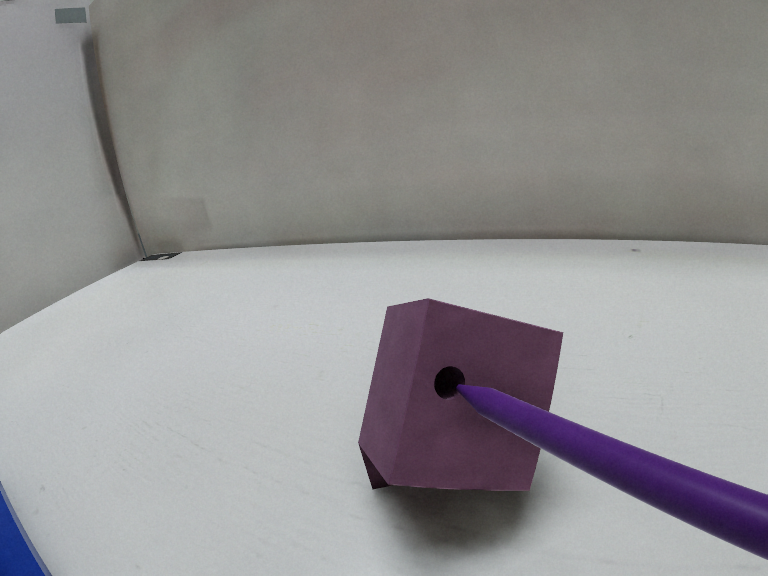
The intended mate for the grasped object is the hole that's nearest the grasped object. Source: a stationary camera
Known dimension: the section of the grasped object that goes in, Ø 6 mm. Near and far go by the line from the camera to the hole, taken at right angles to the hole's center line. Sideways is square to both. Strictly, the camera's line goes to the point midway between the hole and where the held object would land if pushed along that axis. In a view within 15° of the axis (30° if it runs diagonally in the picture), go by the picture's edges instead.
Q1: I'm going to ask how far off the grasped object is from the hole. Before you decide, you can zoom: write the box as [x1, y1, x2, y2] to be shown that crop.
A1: [400, 310, 540, 450]
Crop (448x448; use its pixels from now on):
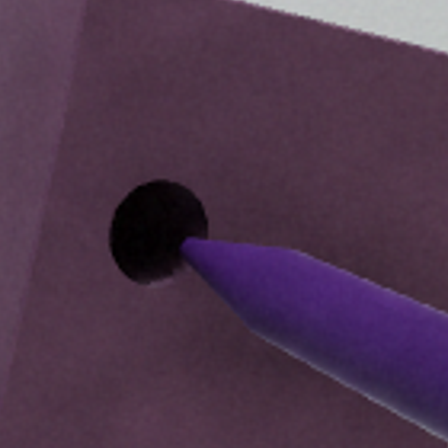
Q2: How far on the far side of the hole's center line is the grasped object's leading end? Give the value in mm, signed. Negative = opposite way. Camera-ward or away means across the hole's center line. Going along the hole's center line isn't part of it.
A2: +0.5
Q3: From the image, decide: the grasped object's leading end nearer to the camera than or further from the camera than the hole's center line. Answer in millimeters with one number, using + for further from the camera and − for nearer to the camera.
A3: +0.5
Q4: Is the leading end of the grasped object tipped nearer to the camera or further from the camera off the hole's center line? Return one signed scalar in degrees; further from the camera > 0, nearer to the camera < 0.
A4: -3.3
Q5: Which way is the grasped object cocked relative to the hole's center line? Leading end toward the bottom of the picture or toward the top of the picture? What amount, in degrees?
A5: 4.8° up
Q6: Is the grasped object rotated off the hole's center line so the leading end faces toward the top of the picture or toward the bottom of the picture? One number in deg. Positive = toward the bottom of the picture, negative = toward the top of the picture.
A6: -4.8
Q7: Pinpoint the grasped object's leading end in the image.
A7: (188, 248)
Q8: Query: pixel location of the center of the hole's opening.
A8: (159, 233)
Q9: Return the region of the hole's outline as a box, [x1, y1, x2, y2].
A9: [109, 179, 208, 287]
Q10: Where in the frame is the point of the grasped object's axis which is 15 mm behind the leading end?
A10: (295, 301)
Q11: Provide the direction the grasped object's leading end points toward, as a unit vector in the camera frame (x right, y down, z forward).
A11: [-0.28, 0.00, 0.96]
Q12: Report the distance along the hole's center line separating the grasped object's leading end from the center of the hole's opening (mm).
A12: 4.4
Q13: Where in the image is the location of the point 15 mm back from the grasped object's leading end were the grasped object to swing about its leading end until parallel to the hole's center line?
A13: (291, 279)
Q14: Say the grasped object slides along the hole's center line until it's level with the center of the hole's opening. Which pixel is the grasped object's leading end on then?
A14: (163, 240)
